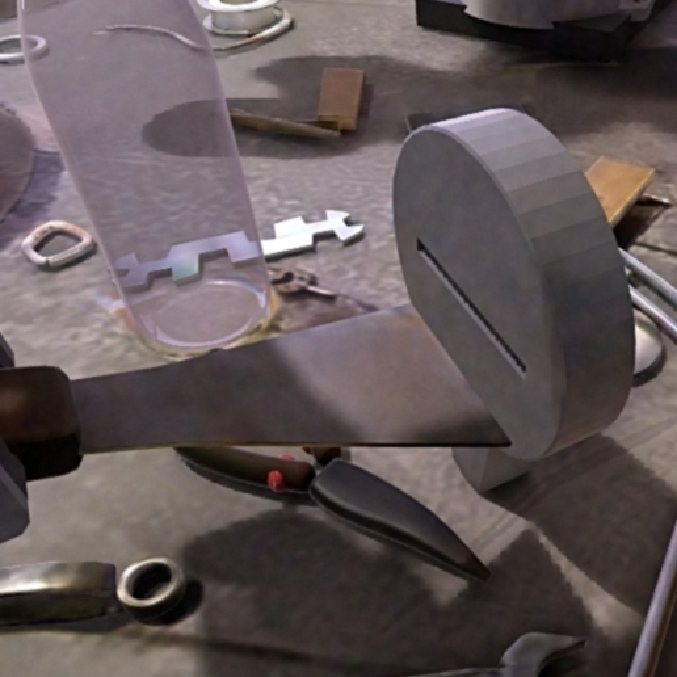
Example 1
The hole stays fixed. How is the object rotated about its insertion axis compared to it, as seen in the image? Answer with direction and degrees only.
counterclockwise 2.5 degrees

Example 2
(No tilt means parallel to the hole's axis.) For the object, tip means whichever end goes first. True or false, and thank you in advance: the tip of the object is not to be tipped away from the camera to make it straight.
True

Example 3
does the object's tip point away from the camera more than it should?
yes

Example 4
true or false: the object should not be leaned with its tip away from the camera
true

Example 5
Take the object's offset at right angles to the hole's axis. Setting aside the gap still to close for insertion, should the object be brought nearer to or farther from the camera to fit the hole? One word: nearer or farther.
farther

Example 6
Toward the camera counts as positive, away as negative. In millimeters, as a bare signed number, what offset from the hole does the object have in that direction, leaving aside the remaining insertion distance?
20.1

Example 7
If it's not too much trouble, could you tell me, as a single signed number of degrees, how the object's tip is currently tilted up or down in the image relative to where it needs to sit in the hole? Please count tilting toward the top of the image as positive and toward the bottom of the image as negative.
-12.7°

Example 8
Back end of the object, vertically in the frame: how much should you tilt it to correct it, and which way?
12.7°, down

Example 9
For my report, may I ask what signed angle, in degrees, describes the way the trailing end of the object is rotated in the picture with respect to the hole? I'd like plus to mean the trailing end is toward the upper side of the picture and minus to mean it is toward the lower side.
+12.7°

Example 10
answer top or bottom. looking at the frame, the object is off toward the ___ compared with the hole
bottom

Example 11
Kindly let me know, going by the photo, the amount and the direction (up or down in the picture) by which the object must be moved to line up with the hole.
Up, 16.7 mm

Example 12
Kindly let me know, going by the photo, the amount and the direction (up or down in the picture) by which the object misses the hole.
Down, 16.7 mm
